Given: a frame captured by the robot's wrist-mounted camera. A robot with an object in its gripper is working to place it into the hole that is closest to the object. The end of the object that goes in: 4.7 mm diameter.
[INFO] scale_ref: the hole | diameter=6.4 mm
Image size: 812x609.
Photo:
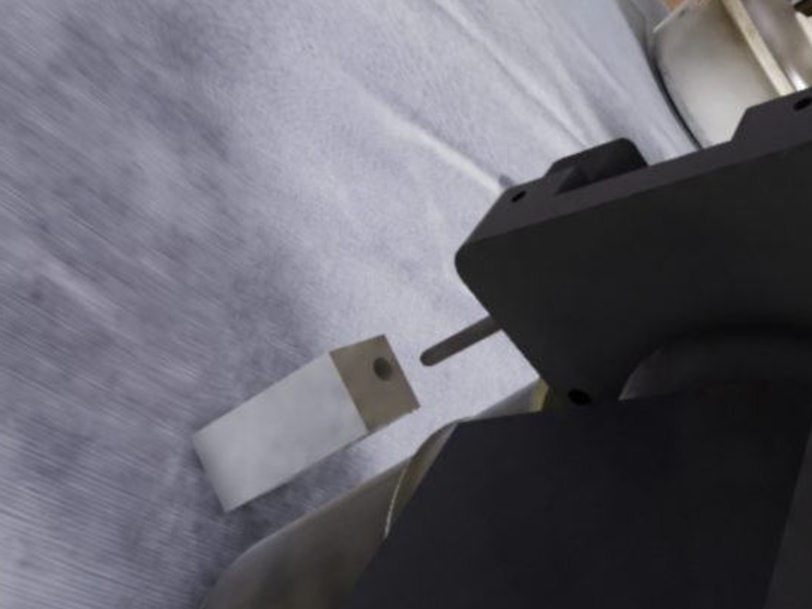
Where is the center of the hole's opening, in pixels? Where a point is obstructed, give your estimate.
[383, 369]
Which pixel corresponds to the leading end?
[423, 360]
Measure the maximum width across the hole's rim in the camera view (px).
26
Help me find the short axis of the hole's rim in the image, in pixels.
17
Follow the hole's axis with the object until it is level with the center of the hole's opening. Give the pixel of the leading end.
[402, 373]
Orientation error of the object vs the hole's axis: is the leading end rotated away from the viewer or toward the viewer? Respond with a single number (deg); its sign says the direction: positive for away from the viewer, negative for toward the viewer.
-7
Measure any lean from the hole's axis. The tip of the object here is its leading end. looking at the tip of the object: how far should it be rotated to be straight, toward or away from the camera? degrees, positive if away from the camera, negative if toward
+7°
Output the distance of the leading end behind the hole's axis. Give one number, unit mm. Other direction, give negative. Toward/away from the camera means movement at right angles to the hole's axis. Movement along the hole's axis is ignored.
5.6
